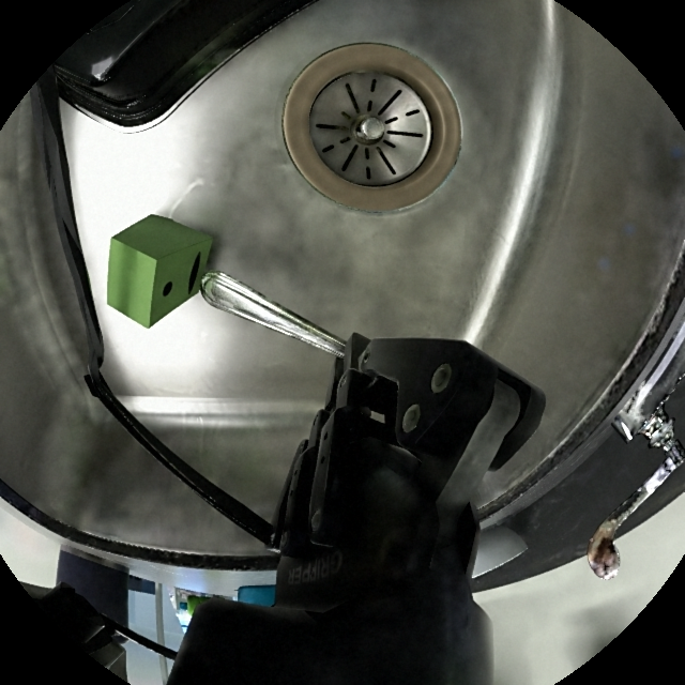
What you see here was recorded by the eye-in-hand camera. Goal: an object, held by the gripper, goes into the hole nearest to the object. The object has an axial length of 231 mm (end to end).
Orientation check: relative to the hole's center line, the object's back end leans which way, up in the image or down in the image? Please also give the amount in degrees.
0 degrees
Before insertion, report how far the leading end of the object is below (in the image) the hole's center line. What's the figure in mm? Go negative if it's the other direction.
2.0
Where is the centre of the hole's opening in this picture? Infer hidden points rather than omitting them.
(194, 273)
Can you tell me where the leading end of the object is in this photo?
(200, 280)
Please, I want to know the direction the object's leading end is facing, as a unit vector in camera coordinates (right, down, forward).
[-0.89, -0.43, -0.15]
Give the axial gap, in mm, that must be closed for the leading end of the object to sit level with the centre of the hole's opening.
6.0 mm
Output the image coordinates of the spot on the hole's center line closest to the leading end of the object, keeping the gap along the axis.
(202, 277)
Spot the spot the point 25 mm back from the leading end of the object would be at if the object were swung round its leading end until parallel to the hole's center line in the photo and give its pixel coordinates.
(237, 298)
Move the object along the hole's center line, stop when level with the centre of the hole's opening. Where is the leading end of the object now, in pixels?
(192, 276)
